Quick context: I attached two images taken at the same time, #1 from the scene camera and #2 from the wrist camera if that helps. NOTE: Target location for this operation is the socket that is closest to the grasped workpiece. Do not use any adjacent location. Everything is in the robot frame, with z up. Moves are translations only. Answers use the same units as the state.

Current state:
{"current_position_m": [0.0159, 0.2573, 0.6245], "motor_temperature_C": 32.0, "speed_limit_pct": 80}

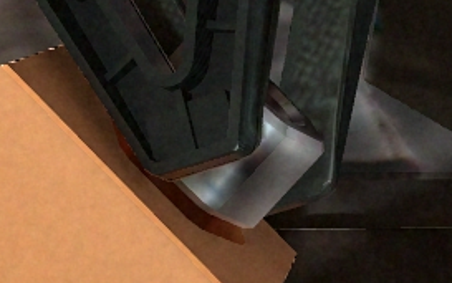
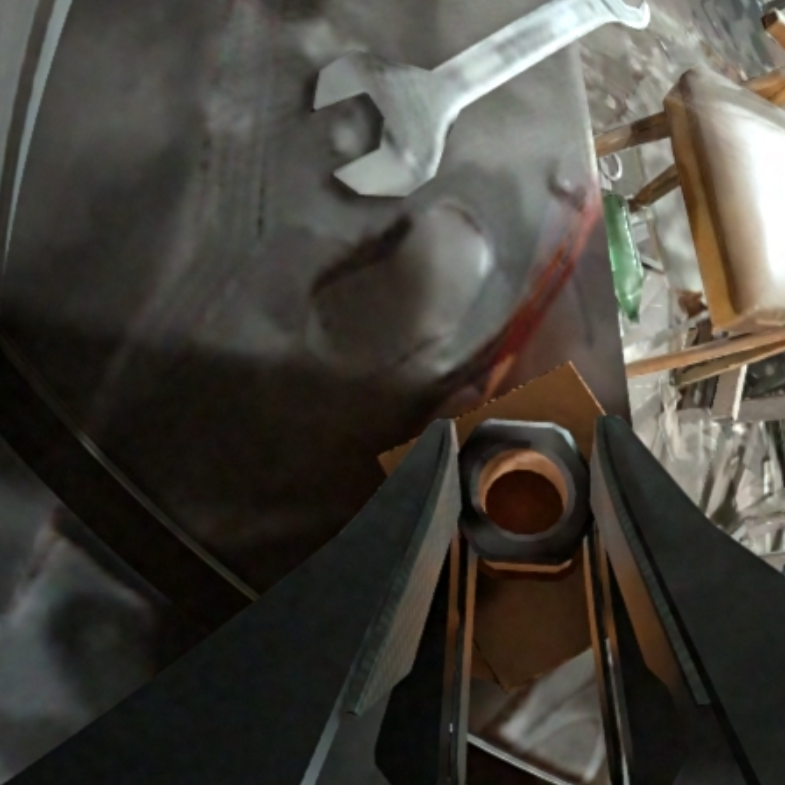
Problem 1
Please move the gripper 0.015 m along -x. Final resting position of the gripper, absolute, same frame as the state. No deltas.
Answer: [0.0009, 0.2573, 0.6245]
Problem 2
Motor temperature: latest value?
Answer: 32.0 C
